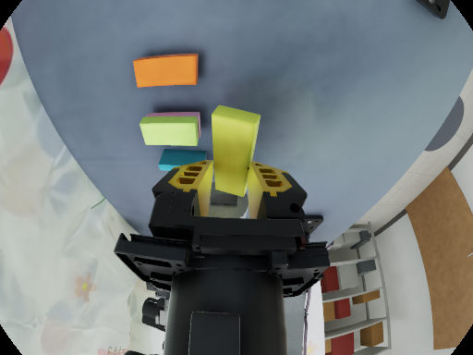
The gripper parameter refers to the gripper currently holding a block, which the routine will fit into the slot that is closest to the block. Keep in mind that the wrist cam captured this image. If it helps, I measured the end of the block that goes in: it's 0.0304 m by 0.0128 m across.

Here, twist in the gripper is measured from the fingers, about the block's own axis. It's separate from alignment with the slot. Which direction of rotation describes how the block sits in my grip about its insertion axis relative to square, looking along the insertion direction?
Clockwise
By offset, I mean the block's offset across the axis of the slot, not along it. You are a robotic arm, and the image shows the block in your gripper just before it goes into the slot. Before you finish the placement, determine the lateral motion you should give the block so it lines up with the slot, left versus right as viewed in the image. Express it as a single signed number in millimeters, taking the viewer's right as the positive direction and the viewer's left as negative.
-8 mm
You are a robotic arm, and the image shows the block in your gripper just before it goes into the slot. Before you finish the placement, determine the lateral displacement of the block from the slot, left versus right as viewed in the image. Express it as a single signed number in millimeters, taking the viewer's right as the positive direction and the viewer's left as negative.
+8 mm
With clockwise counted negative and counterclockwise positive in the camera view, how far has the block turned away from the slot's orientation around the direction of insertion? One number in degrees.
-16°
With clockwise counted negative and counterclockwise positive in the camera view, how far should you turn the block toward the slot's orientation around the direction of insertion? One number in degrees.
+16°
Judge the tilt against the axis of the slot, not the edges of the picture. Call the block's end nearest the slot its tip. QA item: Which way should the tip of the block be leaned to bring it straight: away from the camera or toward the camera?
The tip should be leaned 4° toward the camera.
